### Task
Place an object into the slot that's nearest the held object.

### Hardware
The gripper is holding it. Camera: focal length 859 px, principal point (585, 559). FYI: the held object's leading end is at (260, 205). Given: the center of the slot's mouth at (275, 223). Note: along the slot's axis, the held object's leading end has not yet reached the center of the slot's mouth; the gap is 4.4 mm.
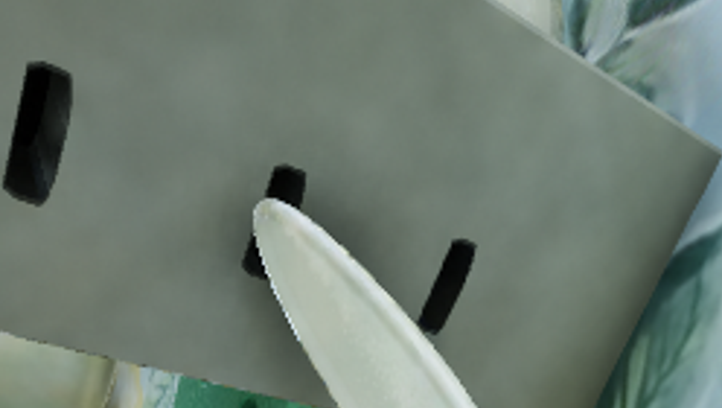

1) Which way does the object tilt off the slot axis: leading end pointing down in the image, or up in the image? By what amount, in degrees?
Up, 17°
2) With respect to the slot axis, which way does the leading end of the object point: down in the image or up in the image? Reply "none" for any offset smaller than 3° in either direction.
Up
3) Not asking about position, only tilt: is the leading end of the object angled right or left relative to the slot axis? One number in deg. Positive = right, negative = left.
-7
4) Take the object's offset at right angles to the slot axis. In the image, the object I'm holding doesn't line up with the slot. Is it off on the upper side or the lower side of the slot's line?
upper
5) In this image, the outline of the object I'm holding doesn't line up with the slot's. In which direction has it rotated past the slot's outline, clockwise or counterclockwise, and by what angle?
Clockwise, 8°.
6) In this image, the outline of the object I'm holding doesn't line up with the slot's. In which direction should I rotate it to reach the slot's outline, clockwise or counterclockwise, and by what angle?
Counterclockwise, 8°.
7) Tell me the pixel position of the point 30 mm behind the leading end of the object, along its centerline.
(367, 357)
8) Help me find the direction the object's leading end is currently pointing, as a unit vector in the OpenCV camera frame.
[-0.56, -0.75, 0.35]
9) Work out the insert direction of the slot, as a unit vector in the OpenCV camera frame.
[-0.48, -0.61, 0.63]
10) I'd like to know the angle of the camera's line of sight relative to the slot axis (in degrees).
23°
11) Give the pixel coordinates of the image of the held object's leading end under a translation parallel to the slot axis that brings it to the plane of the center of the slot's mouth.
(252, 194)
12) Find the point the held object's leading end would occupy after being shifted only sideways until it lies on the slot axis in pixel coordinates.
(283, 235)
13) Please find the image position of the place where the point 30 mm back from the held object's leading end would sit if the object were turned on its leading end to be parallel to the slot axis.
(325, 299)
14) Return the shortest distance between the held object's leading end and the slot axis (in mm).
4.8 mm
